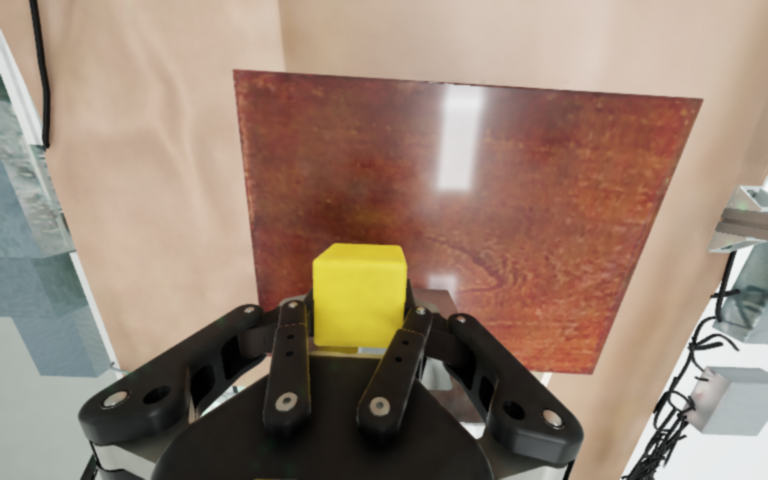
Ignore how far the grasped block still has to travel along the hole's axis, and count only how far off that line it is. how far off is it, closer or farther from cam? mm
farther, 14.3 mm
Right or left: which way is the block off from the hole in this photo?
It's off to the left.
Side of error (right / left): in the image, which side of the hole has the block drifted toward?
Left
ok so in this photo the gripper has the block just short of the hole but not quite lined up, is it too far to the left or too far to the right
too far to the left
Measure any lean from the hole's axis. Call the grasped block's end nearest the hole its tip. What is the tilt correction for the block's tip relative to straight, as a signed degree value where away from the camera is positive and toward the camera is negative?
+8°
